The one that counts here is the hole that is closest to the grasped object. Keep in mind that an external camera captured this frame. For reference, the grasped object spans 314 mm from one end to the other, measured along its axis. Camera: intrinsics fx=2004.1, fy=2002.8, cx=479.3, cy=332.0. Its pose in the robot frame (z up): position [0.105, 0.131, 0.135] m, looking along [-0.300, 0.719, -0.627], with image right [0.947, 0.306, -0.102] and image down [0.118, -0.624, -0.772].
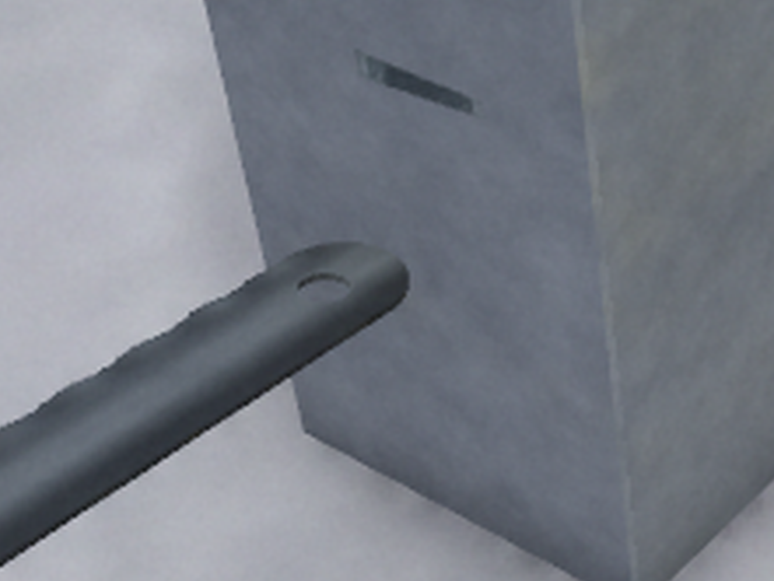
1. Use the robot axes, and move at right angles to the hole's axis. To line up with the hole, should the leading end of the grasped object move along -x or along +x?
-x
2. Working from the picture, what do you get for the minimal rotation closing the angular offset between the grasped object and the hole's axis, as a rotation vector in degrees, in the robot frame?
[7, -3, -3]
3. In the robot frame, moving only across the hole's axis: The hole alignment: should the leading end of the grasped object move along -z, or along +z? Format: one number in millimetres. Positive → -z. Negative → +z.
-4.2
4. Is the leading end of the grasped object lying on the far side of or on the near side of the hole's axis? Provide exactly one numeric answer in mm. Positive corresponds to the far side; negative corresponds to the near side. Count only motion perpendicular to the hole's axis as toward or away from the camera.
-3.6
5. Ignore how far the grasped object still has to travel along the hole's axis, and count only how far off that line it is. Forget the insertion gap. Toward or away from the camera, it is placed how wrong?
Too much toward the camera
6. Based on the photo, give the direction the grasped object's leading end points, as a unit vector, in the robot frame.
[0.35, 0.93, -0.13]
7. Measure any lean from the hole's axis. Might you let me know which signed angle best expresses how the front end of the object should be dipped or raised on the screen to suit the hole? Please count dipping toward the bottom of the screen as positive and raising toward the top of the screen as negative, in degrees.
-3°
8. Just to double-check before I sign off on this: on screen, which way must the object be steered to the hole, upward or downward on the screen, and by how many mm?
Upward, 8.9 mm
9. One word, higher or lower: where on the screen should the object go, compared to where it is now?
higher
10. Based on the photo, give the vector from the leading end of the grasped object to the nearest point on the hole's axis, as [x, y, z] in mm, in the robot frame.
[-7.9, 3.5, 4.2]
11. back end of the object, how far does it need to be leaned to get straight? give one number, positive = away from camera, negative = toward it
+7°
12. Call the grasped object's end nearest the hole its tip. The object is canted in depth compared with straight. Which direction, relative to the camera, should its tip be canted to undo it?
Toward the camera
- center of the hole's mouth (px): [419, 88]
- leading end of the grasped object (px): [385, 253]
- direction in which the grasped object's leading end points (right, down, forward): [0.63, -0.44, 0.65]
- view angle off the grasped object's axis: 51 deg
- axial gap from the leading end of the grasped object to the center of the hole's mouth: 13.8 mm
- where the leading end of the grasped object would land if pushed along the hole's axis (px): [505, 165]
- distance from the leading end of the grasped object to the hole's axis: 9.6 mm
